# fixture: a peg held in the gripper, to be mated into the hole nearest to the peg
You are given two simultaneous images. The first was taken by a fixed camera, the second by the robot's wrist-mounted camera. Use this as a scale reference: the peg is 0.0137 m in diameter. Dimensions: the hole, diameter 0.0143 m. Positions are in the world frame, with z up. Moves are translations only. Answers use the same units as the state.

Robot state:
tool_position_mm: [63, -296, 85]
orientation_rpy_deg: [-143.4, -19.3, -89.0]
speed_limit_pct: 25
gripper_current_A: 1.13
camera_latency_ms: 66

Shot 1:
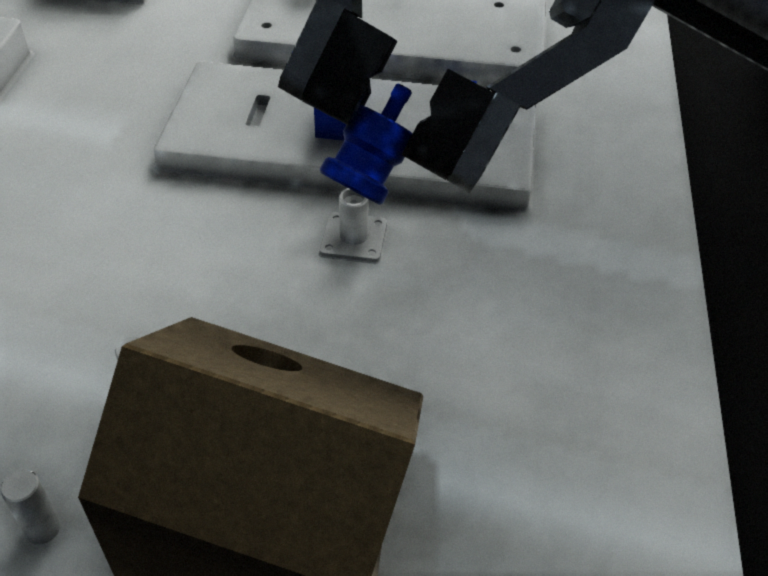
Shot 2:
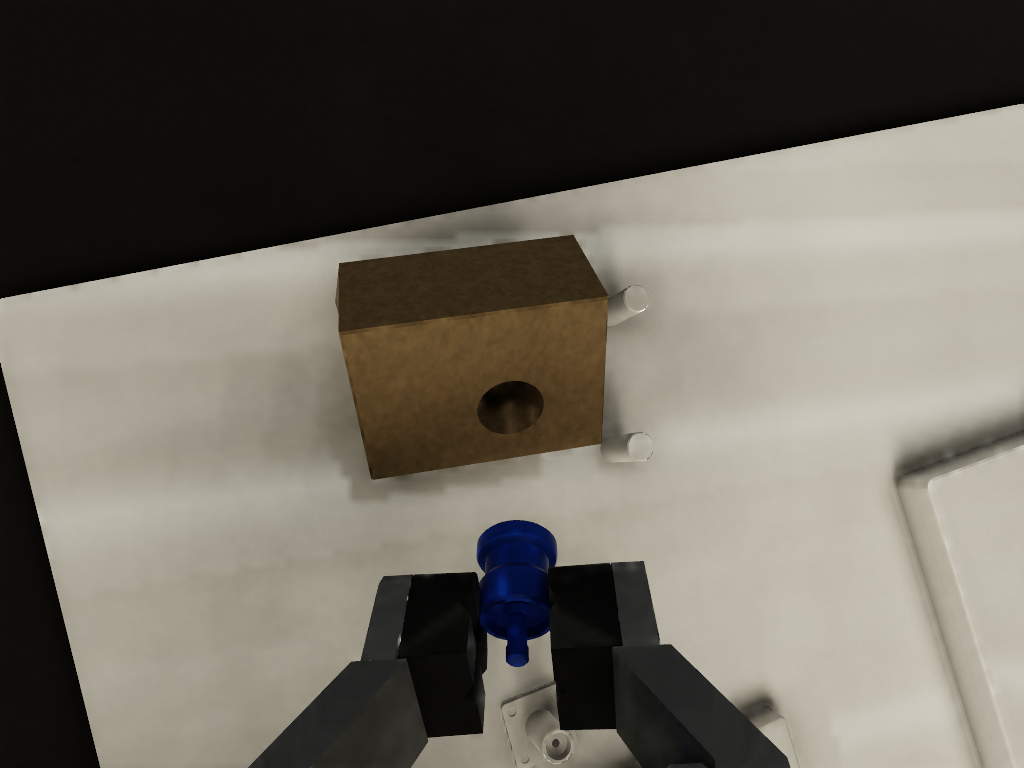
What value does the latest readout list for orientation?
[-143.4, -19.3, -89.0]

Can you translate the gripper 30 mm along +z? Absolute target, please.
[63, -296, 115]
